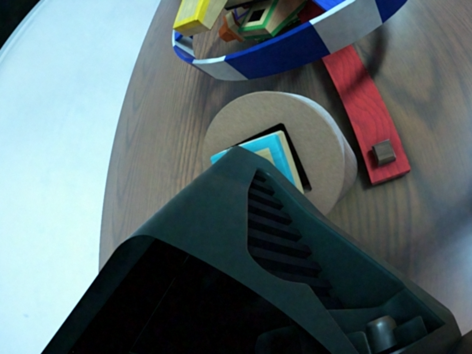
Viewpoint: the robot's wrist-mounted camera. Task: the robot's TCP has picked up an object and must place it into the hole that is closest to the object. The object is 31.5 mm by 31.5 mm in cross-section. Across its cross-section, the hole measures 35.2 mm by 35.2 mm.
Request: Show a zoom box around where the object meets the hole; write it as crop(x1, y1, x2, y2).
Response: crop(170, 50, 350, 230)
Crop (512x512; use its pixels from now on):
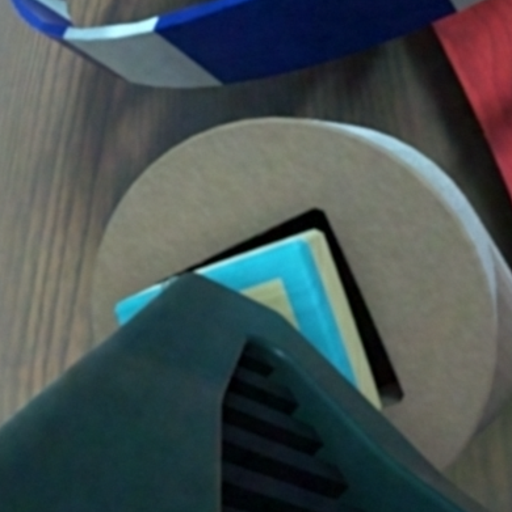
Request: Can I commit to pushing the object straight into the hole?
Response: No. Turn the object 5.5° anticlockwise, as seen from its rear end. Then slide it straight in.
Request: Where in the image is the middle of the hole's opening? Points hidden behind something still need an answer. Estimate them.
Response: (273, 340)
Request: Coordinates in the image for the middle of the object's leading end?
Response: (266, 345)
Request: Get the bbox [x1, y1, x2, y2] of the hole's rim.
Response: [150, 204, 407, 455]
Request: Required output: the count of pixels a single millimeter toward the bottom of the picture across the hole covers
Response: 5.6
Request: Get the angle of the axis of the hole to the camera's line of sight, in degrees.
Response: 24.8
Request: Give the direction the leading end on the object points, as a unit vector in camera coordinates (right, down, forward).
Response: [0.40, -0.31, 0.86]
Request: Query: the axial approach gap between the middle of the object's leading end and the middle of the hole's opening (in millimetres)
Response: 3.6
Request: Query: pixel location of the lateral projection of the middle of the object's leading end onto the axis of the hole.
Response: (267, 346)
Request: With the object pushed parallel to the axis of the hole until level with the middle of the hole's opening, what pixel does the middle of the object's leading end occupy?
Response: (273, 339)
